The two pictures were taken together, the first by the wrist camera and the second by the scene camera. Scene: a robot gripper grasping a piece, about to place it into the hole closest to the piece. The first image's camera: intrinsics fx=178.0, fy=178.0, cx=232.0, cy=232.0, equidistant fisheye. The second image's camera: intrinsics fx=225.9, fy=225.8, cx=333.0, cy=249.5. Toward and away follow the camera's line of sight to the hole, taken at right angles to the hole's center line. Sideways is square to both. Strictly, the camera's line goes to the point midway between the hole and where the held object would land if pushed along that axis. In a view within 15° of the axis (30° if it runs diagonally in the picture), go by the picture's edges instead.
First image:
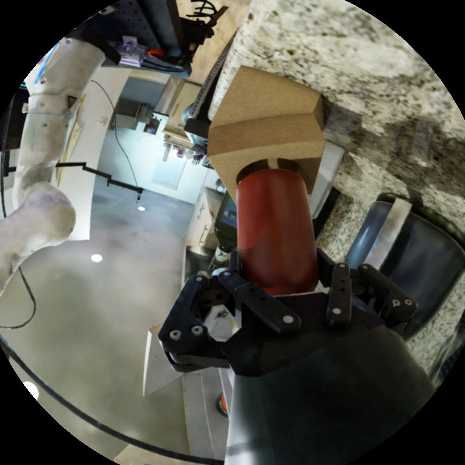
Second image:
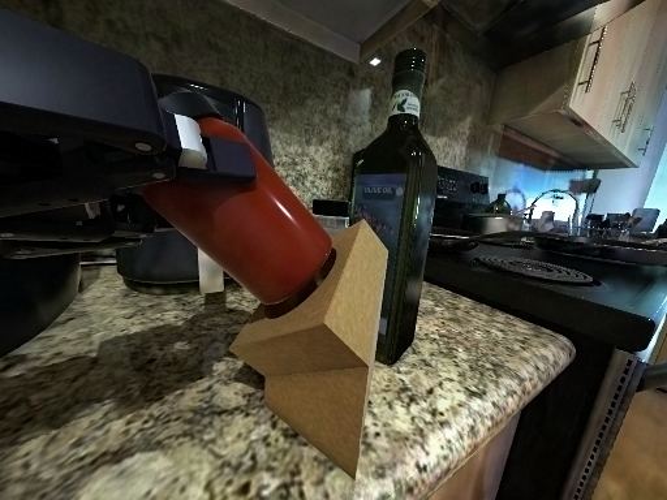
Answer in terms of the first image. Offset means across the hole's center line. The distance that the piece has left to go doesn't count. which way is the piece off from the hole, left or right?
left
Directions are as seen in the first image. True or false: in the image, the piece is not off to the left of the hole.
False
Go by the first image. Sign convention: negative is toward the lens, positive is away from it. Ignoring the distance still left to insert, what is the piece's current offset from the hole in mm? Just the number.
4
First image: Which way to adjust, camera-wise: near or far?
Near.
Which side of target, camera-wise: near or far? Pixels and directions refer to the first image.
Far.
